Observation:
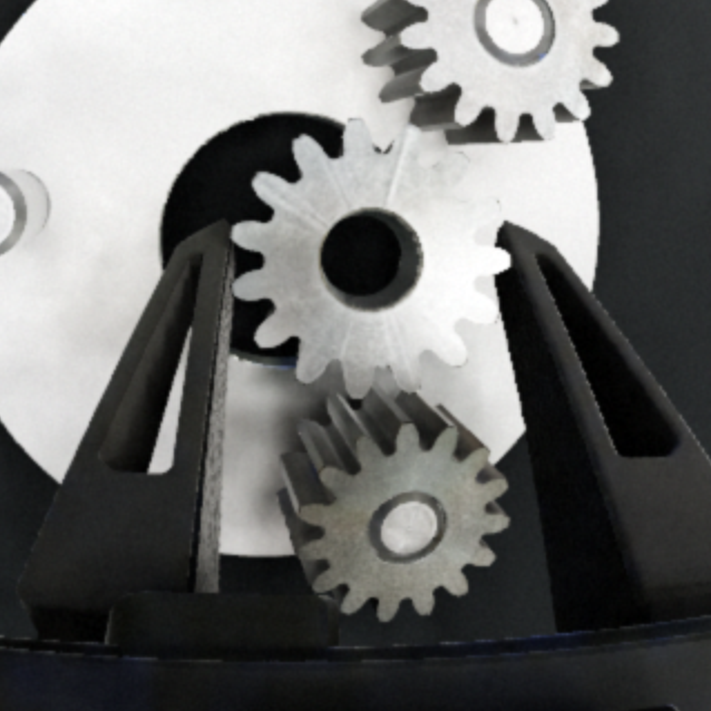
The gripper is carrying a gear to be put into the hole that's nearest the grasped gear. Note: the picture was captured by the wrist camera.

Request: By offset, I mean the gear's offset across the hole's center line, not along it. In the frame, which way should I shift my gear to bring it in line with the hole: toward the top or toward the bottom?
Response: top

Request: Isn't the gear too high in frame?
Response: No

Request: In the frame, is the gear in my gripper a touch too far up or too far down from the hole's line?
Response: down

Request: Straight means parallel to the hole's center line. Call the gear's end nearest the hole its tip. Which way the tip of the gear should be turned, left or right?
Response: It should be turned to the left.

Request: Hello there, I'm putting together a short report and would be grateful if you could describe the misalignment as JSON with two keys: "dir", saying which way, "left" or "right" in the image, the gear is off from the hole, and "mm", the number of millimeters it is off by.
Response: {"dir": "right", "mm": 11.3}

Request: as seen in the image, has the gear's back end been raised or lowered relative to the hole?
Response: it's been raised.

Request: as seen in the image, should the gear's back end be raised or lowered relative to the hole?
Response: it should be lowered.

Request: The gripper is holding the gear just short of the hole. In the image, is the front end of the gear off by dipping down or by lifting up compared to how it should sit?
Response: down
